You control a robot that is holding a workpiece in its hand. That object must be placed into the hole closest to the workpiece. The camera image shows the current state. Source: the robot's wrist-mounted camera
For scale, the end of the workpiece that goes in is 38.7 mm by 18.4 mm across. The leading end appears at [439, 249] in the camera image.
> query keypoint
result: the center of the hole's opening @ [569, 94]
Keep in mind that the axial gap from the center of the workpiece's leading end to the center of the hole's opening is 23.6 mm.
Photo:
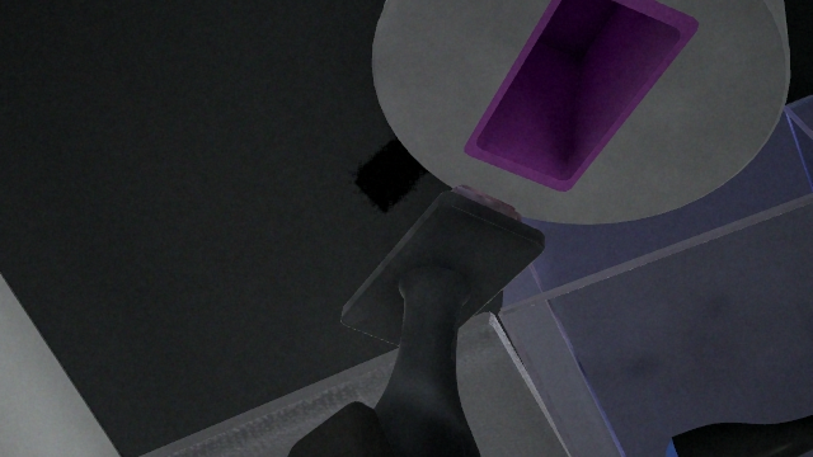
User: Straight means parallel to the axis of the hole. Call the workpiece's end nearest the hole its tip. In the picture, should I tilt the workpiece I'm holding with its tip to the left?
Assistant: No

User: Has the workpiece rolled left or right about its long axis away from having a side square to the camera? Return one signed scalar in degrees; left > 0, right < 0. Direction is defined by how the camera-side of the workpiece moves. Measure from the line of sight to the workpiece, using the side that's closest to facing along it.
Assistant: -25

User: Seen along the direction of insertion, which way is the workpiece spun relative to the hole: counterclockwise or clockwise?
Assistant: It's spun clockwise.

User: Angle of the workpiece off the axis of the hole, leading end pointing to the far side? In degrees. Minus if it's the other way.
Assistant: 2

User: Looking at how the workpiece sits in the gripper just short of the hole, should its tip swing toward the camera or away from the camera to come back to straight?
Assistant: Its tip should swing 2° toward the camera.

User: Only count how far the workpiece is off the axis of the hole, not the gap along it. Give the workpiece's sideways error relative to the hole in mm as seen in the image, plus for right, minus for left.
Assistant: -17 mm

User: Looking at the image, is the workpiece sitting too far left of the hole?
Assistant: Yes

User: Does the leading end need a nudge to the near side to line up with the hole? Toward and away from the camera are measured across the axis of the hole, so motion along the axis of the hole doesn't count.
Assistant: yes

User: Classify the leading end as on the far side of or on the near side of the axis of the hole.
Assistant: far side
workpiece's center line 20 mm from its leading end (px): [427, 348]
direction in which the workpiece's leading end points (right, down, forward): [0.12, -0.75, 0.65]
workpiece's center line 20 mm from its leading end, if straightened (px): [416, 348]
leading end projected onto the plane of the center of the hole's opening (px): [461, 152]
